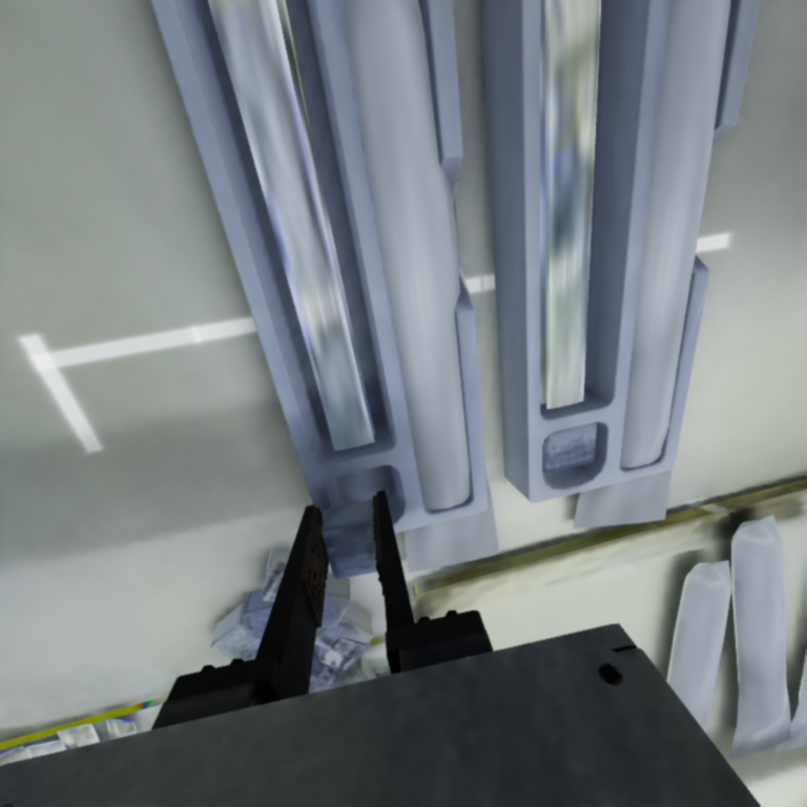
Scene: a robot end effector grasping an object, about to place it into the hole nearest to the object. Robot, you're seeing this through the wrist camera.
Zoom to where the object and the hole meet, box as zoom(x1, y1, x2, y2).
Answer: zoom(240, 400, 440, 600)
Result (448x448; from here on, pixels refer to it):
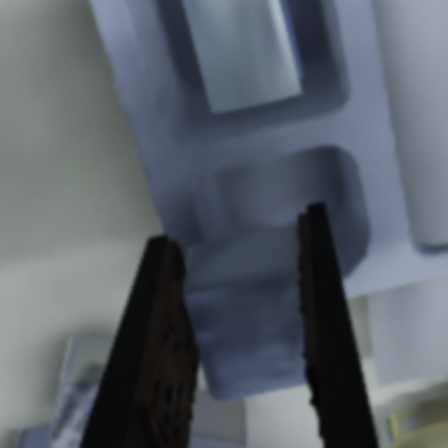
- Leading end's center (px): (259,284)
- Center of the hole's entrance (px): (284,223)
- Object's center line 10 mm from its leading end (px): (259,315)
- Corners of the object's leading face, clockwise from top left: (185,241), (305,218), (328,324), (216,346)
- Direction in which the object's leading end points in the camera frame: [-0.11, -0.38, 0.92]
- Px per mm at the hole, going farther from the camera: 3.6
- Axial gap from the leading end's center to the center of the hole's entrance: 2.7 mm
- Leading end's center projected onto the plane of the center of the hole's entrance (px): (258,276)
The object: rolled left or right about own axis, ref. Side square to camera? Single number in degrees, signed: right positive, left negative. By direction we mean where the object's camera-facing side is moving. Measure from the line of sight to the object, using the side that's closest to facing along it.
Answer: -12
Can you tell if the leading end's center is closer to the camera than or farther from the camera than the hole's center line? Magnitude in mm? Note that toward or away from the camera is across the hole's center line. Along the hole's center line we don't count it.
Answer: 14.2 mm farther
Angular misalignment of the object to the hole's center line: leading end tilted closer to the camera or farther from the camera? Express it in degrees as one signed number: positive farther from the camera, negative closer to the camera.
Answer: 1
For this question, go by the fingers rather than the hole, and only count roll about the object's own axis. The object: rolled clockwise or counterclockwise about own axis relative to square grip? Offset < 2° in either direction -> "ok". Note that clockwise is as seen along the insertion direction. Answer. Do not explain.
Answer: ok
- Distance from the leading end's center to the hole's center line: 15.8 mm
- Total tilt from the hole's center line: 3°
